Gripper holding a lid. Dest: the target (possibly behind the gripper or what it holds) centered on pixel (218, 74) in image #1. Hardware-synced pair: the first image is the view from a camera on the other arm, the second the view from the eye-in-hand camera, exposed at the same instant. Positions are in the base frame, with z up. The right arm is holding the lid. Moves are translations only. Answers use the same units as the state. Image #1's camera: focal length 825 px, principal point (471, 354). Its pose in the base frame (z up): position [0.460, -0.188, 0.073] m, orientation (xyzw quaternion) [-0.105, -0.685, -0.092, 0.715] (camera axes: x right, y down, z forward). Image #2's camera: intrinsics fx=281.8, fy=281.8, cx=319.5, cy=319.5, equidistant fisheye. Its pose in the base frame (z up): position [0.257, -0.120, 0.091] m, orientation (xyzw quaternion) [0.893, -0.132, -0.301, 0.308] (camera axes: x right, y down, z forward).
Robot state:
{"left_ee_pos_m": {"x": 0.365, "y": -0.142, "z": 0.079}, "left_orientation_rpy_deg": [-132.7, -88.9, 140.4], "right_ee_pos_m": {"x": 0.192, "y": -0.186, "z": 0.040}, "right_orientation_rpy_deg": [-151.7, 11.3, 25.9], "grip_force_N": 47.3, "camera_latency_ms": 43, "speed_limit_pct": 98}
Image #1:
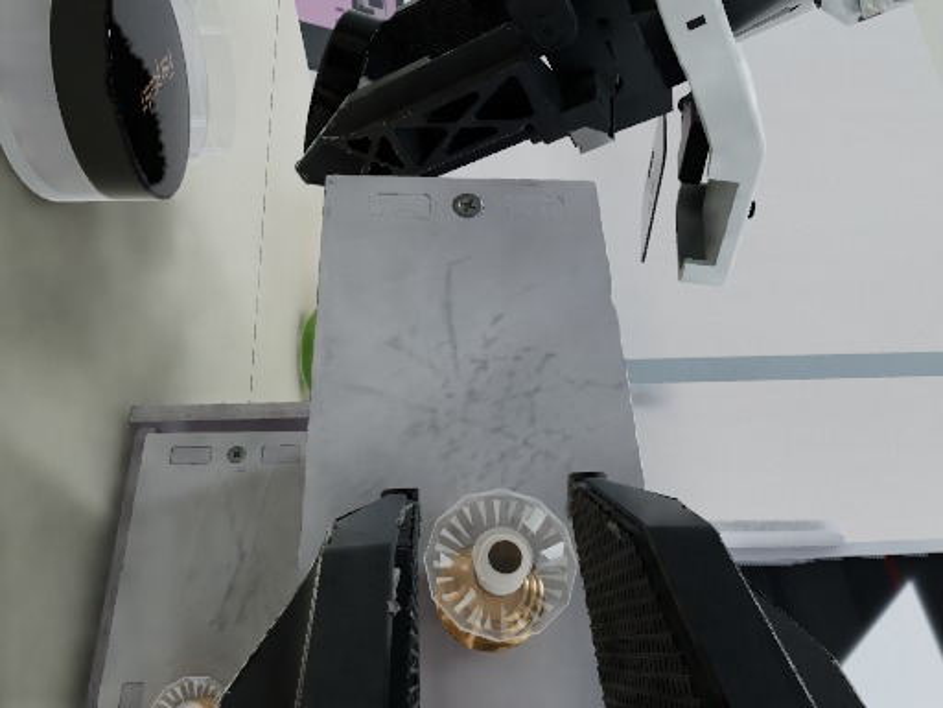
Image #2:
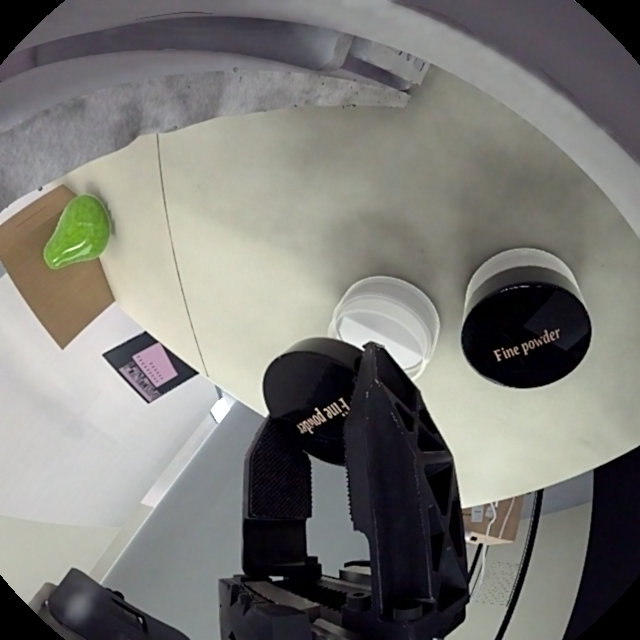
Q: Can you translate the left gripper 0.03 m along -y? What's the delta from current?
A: {"x": 0.000, "y": -0.030, "z": 0.000}
